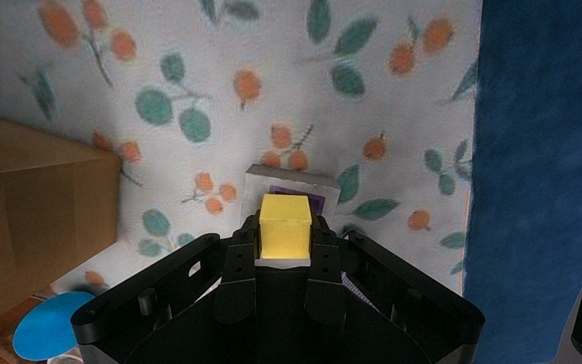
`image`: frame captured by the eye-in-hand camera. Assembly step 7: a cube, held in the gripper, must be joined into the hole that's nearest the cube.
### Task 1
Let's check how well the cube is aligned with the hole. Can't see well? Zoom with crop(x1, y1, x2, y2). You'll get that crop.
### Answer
crop(230, 130, 340, 240)
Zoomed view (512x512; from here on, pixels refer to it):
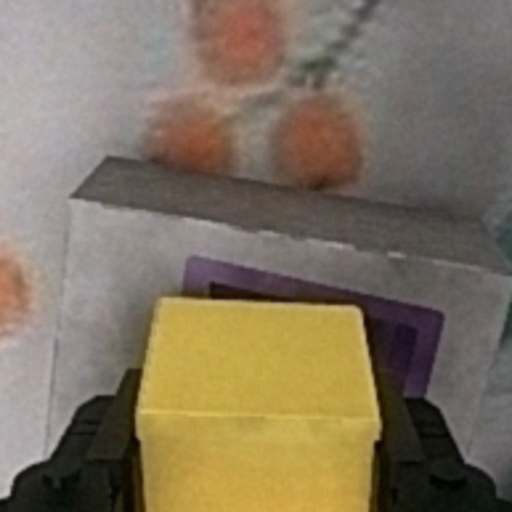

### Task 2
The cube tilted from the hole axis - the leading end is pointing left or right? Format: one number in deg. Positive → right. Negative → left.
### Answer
-1

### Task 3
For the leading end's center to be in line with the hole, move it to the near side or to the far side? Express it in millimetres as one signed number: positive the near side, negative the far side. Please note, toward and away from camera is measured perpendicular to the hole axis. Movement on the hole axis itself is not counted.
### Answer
-4.9

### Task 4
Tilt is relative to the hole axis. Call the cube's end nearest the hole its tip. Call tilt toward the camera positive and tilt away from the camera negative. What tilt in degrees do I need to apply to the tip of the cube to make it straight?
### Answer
-6°

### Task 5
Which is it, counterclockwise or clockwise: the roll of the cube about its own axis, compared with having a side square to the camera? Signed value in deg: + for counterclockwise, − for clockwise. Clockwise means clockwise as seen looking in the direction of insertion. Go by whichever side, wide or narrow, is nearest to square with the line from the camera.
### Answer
2

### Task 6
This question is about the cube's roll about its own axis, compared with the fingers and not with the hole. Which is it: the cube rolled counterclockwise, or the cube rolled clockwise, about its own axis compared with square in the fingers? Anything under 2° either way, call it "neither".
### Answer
neither

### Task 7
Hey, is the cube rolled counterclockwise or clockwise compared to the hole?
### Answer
Counterclockwise

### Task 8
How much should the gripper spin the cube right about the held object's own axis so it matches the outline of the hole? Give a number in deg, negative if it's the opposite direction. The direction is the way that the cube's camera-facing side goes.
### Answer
10
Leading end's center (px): (261, 385)
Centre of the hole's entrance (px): (295, 400)
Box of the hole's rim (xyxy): [176, 282, 422, 508]
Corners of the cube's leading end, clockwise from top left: (156, 295), (362, 293), (355, 467), (169, 469)
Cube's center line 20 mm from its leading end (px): (259, 454)
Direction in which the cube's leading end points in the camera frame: [-0.01, -0.42, 0.91]
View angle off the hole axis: 29°
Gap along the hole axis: 3.9 mm
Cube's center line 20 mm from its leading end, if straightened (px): (256, 443)
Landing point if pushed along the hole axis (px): (262, 376)
